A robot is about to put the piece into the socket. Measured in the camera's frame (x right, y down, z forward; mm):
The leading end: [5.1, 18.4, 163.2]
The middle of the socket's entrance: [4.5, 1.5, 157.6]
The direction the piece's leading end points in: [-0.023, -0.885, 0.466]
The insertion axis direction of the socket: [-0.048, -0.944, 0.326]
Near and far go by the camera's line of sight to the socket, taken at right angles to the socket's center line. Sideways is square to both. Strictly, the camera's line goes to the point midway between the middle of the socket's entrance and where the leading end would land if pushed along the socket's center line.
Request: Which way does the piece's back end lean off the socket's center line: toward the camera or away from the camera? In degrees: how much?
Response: Toward, 9°
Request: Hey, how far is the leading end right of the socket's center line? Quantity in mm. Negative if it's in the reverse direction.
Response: -0.6
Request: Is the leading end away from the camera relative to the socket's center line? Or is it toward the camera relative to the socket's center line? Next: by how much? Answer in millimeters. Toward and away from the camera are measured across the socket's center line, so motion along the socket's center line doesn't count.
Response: Away, 10.9 mm
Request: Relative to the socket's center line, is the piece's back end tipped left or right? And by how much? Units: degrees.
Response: Left, 1°
